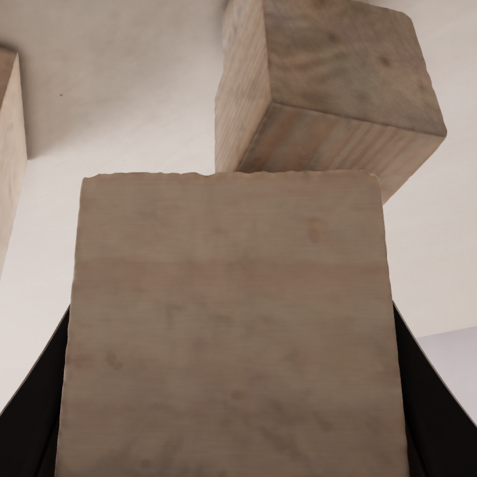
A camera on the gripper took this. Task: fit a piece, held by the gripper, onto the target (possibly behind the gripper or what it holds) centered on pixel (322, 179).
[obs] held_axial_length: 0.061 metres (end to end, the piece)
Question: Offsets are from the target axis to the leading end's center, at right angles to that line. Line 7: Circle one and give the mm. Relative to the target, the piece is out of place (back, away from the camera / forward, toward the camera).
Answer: Forward, toward the camera, 10.0 mm
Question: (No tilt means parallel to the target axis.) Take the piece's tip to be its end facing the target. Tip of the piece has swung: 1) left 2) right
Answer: 2
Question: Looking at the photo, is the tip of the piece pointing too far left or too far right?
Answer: It's pointing too far right.
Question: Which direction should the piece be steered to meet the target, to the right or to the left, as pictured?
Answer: It should be steered to the right.
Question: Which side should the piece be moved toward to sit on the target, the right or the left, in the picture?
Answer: right
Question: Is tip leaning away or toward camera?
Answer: toward
